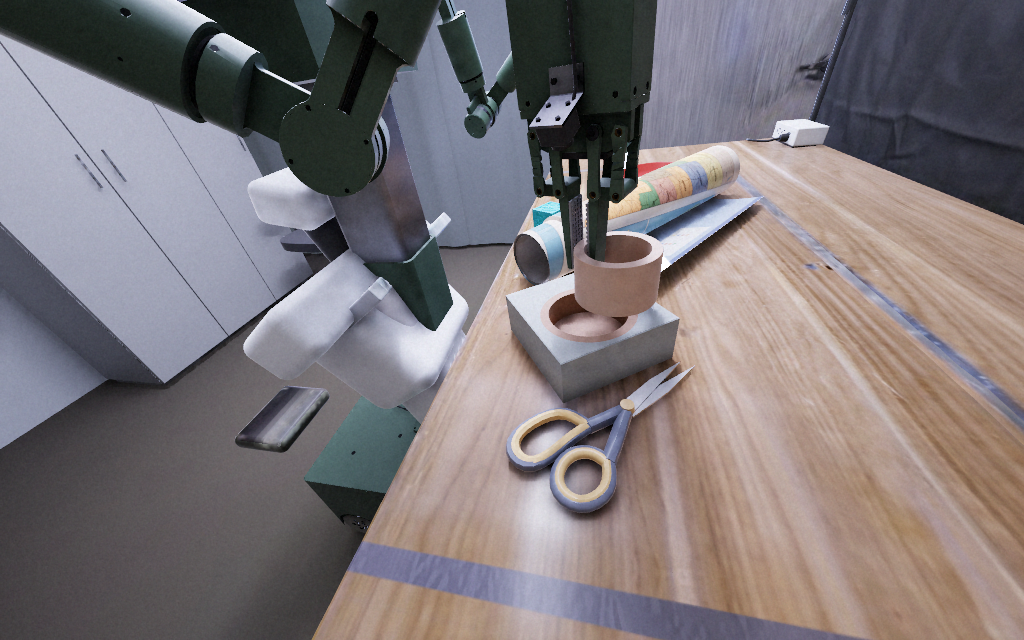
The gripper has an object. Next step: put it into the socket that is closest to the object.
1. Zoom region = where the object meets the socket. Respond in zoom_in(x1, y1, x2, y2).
zoom_in(460, 160, 720, 420)
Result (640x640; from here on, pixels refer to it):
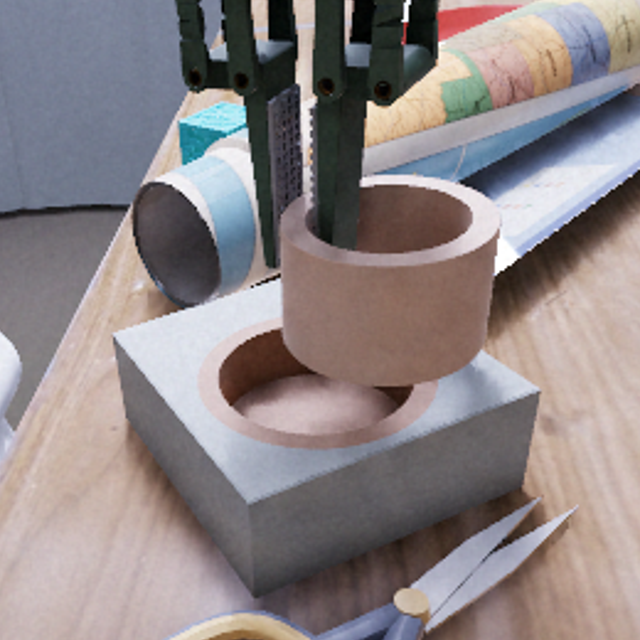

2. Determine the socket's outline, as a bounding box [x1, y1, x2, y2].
[217, 323, 414, 434]

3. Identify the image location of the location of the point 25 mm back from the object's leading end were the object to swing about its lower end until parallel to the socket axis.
(383, 275)

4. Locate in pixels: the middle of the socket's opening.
(314, 374)

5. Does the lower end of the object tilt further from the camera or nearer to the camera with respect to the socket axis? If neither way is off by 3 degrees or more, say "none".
none

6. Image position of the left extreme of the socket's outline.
(218, 372)

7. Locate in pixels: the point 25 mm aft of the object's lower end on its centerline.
(383, 275)

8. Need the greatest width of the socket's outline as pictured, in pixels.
197

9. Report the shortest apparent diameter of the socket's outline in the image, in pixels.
111

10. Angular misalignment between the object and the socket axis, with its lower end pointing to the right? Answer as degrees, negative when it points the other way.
0

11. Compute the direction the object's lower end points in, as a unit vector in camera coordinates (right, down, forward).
[0.13, 0.81, 0.58]

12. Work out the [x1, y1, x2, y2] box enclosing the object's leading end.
[282, 282, 485, 387]

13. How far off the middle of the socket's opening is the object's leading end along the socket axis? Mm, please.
20 mm

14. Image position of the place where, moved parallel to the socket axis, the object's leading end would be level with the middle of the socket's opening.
(378, 369)

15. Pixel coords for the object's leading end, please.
(380, 330)
